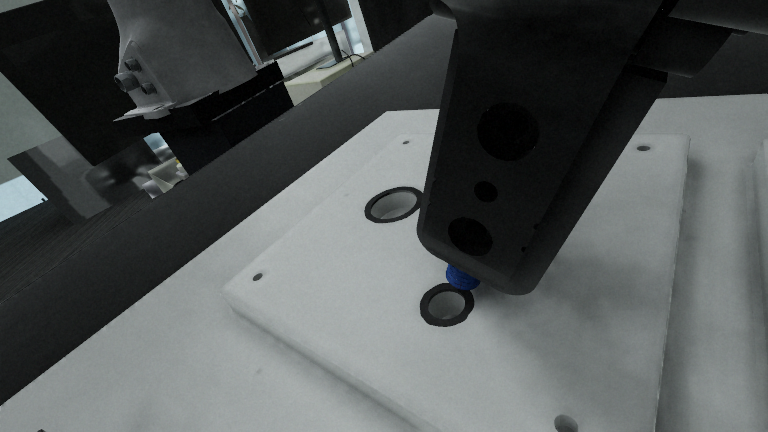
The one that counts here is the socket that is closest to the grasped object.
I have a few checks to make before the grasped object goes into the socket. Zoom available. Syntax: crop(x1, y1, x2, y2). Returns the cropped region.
crop(380, 250, 520, 390)
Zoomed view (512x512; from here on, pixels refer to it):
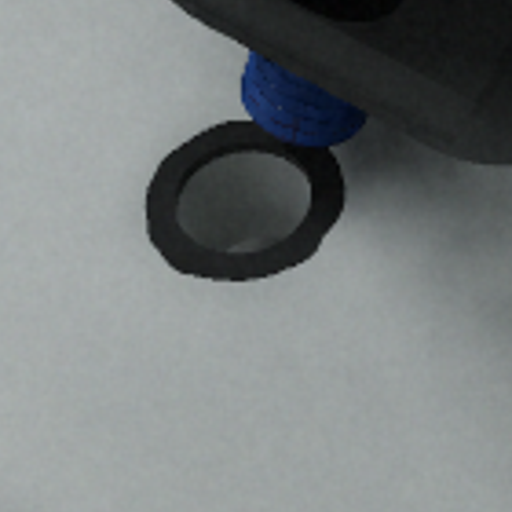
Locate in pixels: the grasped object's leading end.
(302, 99)
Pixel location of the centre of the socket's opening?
(241, 195)
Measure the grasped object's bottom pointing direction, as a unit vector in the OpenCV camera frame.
[-0.08, 0.75, 0.66]
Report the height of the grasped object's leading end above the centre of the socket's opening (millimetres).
3.5
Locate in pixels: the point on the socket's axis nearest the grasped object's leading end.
(231, 159)
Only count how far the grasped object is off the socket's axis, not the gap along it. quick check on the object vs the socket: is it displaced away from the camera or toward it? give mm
away from the camera, 3.7 mm
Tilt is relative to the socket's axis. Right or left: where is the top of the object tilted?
right
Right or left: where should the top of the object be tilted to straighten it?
left
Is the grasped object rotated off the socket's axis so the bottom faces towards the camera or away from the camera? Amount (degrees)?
7 degrees away
